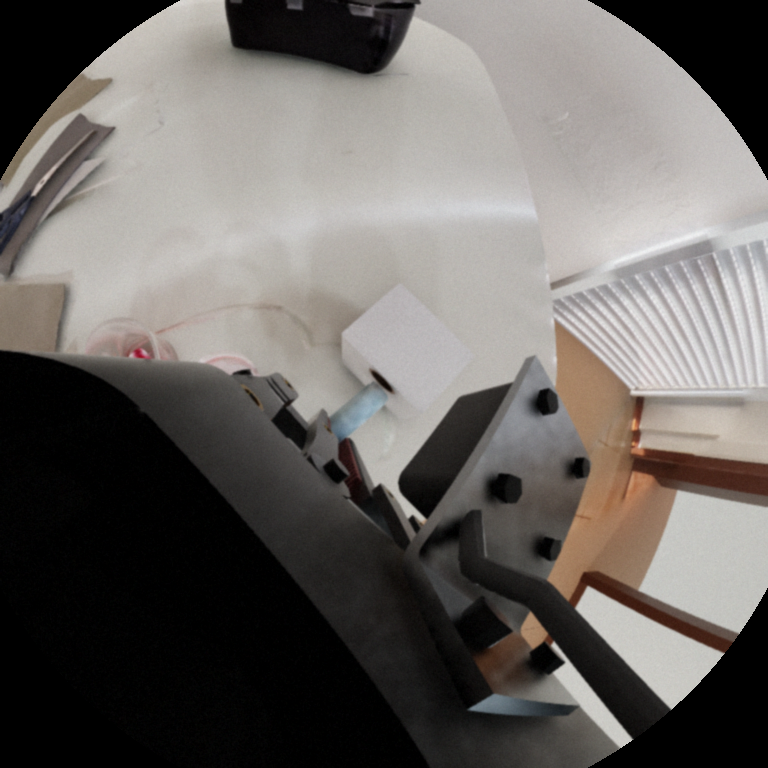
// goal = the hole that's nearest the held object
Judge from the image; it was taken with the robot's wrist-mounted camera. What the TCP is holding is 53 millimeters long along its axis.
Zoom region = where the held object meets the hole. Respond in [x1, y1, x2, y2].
[320, 370, 420, 470]
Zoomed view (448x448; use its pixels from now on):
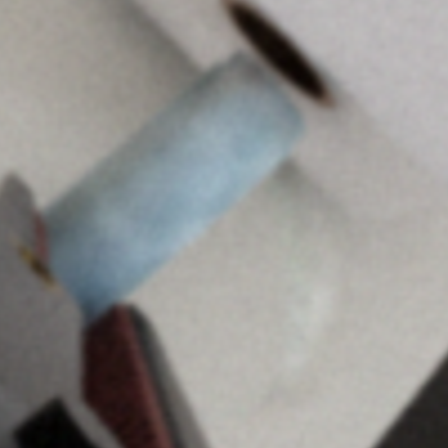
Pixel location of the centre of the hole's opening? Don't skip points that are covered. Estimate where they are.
(277, 51)
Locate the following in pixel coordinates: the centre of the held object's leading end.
(276, 87)
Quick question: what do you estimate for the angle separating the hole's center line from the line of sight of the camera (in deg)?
78
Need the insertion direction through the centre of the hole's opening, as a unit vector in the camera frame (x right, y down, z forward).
[0.69, -0.69, 0.21]
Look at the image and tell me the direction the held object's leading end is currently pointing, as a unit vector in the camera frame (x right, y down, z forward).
[0.75, -0.65, 0.15]
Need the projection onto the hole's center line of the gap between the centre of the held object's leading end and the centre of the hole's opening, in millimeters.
2.5
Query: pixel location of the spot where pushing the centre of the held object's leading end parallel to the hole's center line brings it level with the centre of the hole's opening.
(289, 74)
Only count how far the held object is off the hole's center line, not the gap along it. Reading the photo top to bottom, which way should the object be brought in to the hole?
Toward the top
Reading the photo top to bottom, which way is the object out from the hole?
Toward the bottom
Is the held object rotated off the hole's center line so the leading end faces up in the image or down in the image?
down
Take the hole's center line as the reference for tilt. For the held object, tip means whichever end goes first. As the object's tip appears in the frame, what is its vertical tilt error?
Tip tilted down
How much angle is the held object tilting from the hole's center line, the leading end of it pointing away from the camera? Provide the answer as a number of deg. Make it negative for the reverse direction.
-3
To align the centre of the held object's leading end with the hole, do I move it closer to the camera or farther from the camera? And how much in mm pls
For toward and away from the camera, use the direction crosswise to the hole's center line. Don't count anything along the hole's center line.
Hard to tell from this view: probably between 8.0 mm closer and 4.0 mm farther. I'd look again from closer, or from another side.
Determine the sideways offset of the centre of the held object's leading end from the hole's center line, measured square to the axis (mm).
5.9
